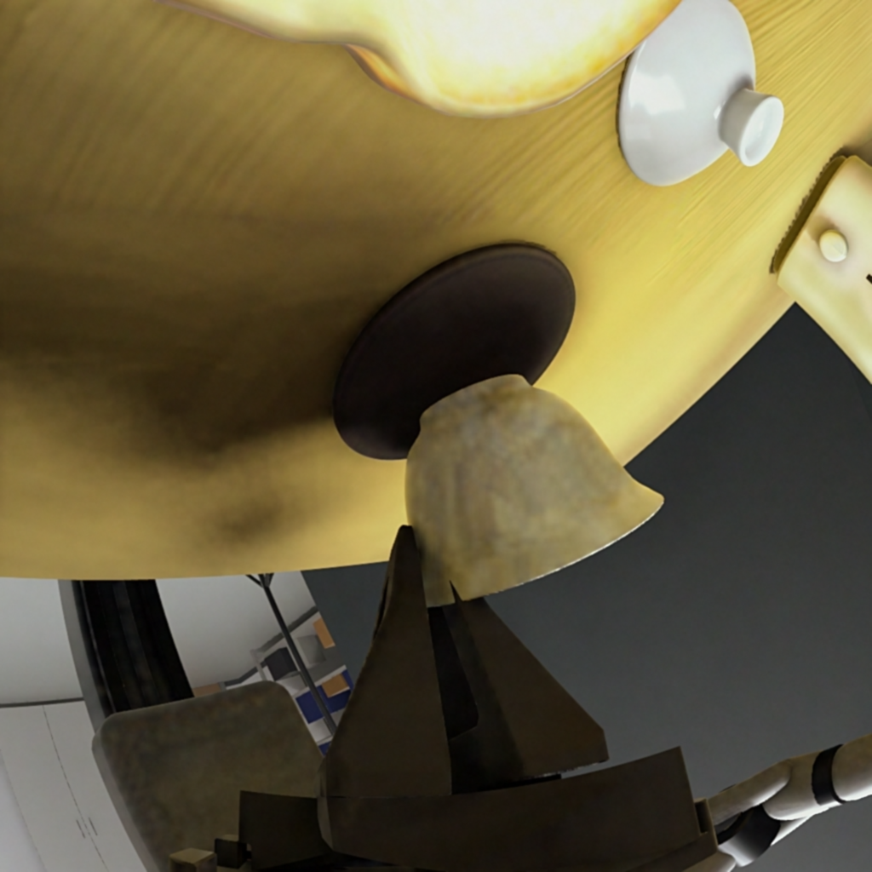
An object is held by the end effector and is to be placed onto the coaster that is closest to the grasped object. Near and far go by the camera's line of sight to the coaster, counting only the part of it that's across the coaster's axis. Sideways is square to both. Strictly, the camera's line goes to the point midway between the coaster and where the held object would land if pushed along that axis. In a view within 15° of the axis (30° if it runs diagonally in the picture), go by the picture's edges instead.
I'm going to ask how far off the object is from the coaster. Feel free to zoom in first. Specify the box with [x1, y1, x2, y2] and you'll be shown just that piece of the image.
[160, 60, 680, 580]
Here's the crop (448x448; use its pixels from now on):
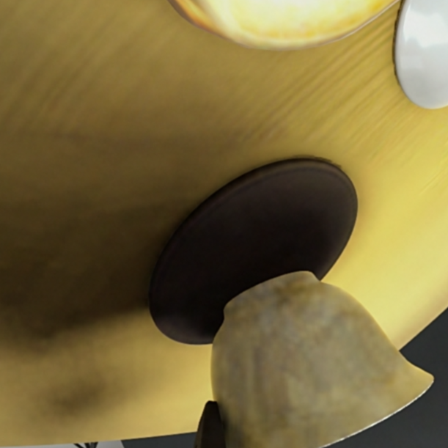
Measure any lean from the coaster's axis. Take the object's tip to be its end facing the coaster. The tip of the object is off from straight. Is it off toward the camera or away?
toward
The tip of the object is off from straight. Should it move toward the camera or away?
away
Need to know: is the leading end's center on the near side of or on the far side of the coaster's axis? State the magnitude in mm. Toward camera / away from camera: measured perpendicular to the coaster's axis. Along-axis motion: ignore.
near side, 6.3 mm
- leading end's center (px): (268, 292)
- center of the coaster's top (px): (265, 268)
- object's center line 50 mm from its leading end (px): (318, 416)
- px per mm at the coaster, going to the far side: 1.2
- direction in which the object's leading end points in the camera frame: [-0.36, -0.92, 0.17]
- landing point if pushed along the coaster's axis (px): (250, 269)
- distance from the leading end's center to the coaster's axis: 8.0 mm
